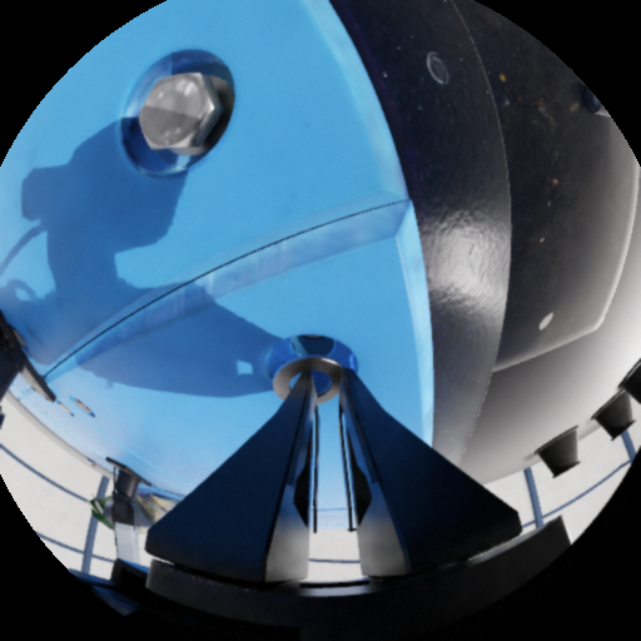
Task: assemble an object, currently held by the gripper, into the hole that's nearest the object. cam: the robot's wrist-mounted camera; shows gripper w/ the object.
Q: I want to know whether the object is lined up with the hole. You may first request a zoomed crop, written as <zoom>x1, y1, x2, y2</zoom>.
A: <zoom>220, 290, 380, 450</zoom>
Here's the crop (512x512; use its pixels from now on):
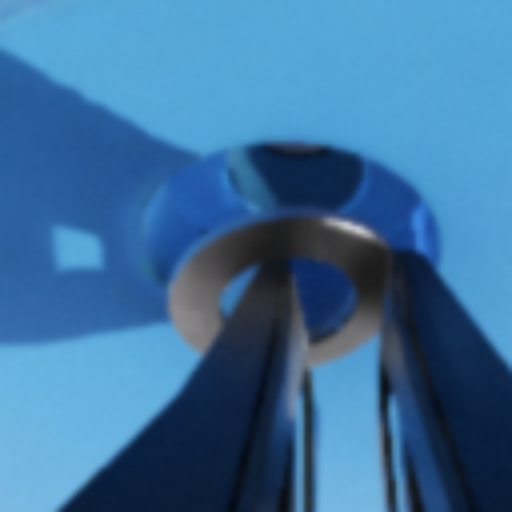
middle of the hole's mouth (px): [290, 254]
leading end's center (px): [285, 290]
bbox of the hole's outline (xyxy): [143, 143, 439, 337]
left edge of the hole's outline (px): [143, 243]
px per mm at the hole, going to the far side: 4.8
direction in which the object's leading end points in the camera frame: [-0.15, -0.57, 0.81]
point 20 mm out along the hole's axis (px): [283, 383]
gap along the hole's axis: 6 mm
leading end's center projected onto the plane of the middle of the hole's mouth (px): [287, 252]
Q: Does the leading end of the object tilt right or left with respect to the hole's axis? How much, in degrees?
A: left, 9.5°
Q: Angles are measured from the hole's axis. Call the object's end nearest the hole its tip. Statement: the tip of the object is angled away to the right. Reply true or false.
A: false
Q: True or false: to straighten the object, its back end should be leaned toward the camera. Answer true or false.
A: false
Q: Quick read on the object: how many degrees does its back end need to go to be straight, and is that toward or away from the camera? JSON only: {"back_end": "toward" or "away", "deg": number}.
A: {"back_end": "away", "deg": 4.4}
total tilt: 10.5°
